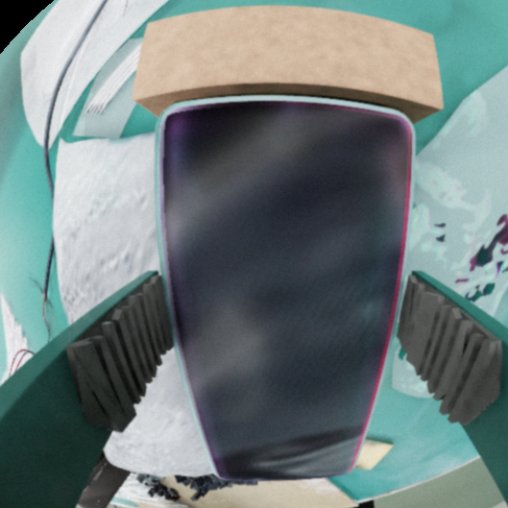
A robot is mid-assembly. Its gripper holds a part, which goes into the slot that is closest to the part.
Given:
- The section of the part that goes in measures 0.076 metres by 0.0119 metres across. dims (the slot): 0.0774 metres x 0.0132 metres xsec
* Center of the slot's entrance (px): (288, 101)
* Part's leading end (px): (288, 99)
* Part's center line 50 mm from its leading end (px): (285, 266)
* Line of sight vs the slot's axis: 66°
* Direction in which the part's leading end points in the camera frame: [0.02, -0.93, -0.36]
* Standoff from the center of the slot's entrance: 9.0 mm
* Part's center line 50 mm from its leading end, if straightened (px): (286, 267)
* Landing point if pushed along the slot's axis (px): (289, 74)
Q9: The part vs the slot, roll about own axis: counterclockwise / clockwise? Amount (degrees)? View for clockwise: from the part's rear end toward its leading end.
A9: Clockwise, 1°
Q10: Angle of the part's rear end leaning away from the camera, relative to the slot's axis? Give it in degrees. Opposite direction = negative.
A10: 3
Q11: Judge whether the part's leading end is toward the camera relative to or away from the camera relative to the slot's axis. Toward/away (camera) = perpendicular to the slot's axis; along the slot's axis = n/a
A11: Toward
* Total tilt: 3°
